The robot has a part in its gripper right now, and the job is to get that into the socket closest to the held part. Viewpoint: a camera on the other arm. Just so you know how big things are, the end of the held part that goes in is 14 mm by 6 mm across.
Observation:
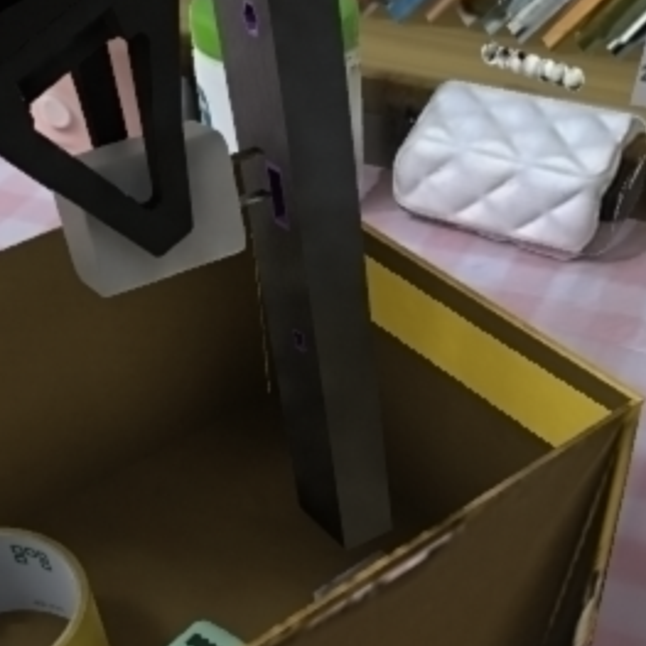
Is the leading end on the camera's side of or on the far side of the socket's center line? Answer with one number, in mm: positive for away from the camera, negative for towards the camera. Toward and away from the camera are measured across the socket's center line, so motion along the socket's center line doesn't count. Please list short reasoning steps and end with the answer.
Leading end at (264, 171), socket at (277, 196)
Gap along the axis ≈ 5.0 mm
Pushed straight in, it lands at (277, 167)
Its miss has a component of 8.6 px towards the camera
Scale that way ≈ 1.28 px/mm
Offset = 8.6 / 1.28 = 6.7 mm
So: -6.7

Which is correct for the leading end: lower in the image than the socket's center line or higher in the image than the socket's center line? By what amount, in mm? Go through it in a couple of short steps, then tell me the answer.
Leading end at (264, 171), socket at (277, 196)
Gap along the axis ≈ 5.0 mm
Pushed straight in, it lands at (277, 167)
Its miss has a component of 27.5 px up in the image
Scale that way ≈ 3.48 px/mm
Offset = 27.5 / 3.48 = 7.9 mm
So: Higher, 7.9 mm
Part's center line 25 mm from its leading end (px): (193, 194)
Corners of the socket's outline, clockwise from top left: (267, 166), (279, 173), (287, 225), (275, 217)
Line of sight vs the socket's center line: 66°
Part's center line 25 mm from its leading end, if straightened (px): (193, 195)
